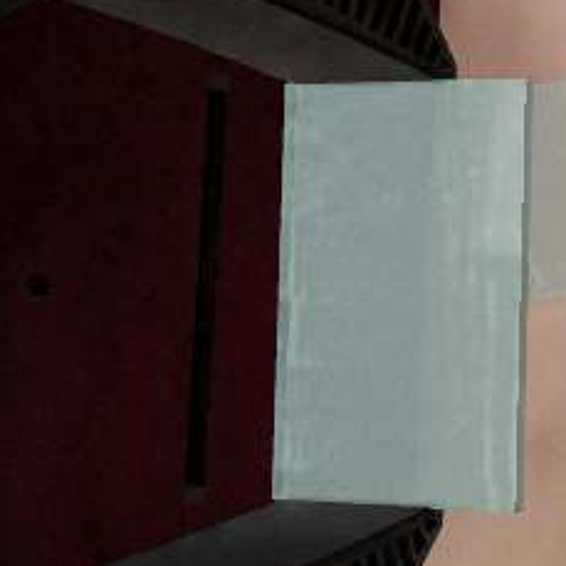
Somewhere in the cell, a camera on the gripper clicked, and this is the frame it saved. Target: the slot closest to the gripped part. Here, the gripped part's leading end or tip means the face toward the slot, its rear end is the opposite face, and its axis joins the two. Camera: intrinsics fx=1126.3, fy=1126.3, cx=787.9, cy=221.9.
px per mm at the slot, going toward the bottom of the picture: 5.5
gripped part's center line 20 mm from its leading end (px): (389, 291)
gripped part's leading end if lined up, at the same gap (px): (306, 291)
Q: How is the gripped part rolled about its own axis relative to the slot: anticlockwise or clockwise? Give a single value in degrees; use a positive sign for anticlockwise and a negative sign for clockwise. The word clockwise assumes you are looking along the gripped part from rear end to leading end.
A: 1
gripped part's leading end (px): (284, 289)
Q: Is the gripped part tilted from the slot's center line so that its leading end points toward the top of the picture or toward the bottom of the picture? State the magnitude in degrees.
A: 1° down
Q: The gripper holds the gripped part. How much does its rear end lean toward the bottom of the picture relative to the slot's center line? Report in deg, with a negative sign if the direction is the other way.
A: -1
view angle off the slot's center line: 46°
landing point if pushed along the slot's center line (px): (182, 285)
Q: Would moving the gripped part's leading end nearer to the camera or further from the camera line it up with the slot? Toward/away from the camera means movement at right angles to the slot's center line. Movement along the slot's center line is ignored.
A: further
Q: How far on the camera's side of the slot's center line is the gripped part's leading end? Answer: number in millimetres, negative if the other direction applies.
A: 6
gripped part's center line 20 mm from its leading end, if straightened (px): (382, 293)
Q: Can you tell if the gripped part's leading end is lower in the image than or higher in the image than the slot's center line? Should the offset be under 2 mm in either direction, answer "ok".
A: ok
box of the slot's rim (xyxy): [184, 86, 228, 489]
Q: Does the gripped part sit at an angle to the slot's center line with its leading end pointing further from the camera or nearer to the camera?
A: nearer
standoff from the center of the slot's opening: 22 mm
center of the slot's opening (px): (206, 286)
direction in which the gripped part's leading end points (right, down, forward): [-0.98, -0.01, 0.19]
